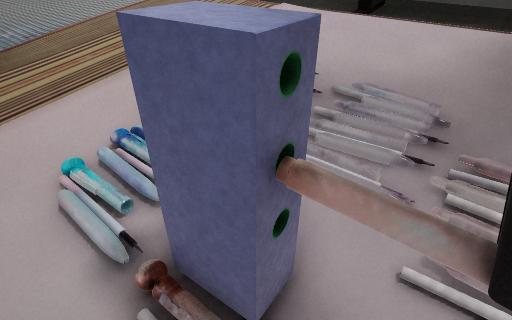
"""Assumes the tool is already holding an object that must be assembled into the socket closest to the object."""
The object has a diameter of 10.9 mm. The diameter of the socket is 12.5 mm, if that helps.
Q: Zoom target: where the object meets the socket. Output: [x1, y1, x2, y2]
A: [240, 90, 400, 250]
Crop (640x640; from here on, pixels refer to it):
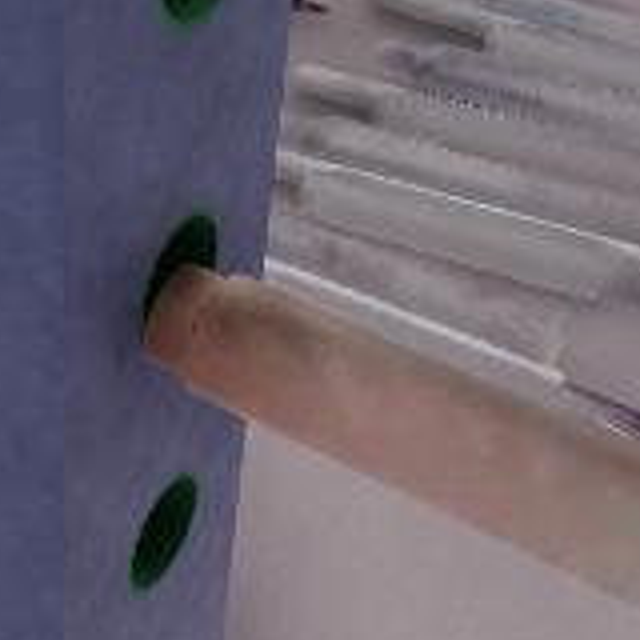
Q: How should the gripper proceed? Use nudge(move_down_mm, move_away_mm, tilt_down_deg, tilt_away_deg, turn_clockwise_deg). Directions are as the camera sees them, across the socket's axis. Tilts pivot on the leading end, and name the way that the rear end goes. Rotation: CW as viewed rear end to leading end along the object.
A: nudge(-2.7, 2.4, -3, -3, 0)
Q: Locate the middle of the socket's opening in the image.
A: [181, 282]
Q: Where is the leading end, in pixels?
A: [171, 311]
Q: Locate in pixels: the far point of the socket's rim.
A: [206, 293]
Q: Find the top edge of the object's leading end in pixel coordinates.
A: [192, 263]
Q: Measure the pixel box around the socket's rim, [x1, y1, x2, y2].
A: [143, 215, 217, 348]
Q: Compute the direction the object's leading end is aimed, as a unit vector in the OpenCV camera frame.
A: [-0.81, -0.38, 0.44]
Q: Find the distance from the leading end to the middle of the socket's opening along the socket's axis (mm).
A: 1.2 mm
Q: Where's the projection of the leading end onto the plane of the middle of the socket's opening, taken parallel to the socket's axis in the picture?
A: [159, 307]
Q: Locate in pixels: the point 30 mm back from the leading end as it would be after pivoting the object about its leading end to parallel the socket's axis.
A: [513, 446]
